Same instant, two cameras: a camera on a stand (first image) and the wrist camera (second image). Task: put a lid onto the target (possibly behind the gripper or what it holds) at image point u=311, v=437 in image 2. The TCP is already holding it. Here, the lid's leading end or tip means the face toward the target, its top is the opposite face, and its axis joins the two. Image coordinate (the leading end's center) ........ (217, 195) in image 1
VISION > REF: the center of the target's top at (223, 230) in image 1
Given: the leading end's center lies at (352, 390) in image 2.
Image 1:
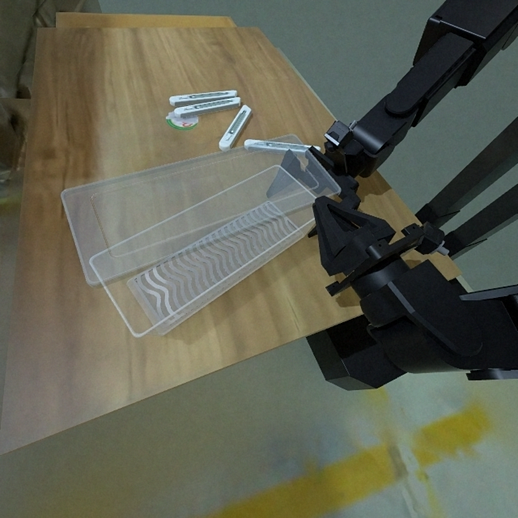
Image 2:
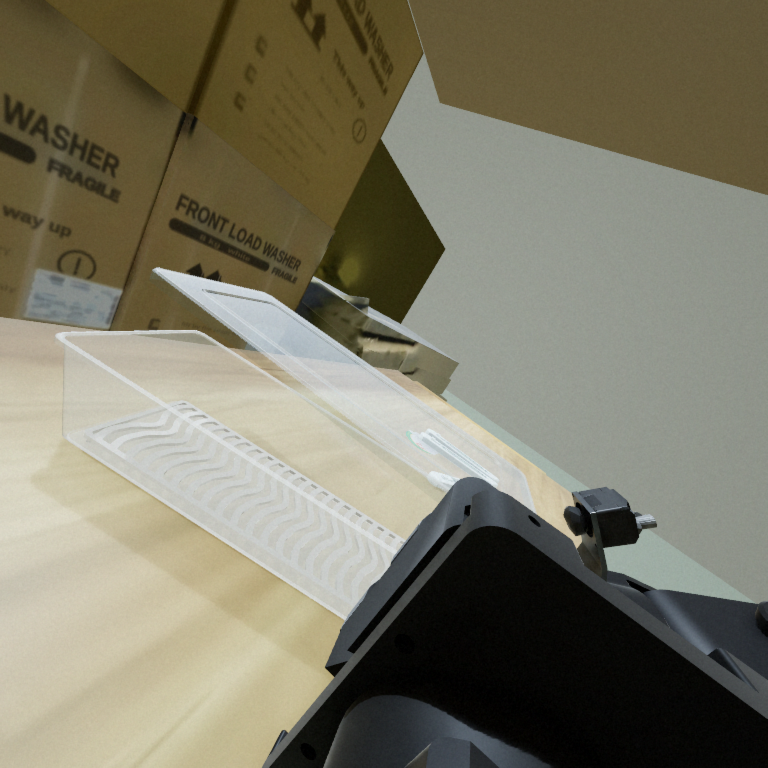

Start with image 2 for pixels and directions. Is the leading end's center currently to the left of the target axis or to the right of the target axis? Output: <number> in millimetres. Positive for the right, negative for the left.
9.0
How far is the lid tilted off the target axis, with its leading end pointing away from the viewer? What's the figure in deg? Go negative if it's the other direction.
3
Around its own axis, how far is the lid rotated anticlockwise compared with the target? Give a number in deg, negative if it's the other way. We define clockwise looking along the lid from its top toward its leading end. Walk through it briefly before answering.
Across its leading end, its midline runs from (216, 291) to (527, 518)
Matched to the target, that would run from (189, 287) to (520, 497)
So it's rolled about 10° clockwise
=> -10
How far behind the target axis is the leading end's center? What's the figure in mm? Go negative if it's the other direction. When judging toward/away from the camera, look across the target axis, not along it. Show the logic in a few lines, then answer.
Image 2: leading end at (352, 390), target at (311, 437)
Image 1: leading end at (217, 195), target at (223, 230)
Let g be the gap along the axis, d the offset away from image 2's camera, and s the offset to the right in image 2
s ≈ 9.0 mm
In image 2 it looks 42.9 mm out along the axis: 0.88 g + 0.47 d - 0.01 s = 42.9
In image 1 it looks -6.8 mm across the axis (right is positive): -0.67 d + 0.74 s = -6.8
Solving: g = 38.1 mm, d = 20.1 mm
=> 20.1
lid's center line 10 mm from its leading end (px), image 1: (217, 189)
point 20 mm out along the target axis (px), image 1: (223, 220)
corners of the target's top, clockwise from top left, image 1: (86, 258), (277, 163), (330, 208), (135, 341)
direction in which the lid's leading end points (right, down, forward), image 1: [-0.15, 0.46, 0.88]
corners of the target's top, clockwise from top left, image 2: (46, 330), (198, 329), (473, 502), (505, 623)
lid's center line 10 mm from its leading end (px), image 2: (359, 379)
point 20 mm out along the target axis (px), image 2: (324, 414)
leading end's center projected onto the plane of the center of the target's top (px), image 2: (328, 432)
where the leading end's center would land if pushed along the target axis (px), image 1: (218, 217)
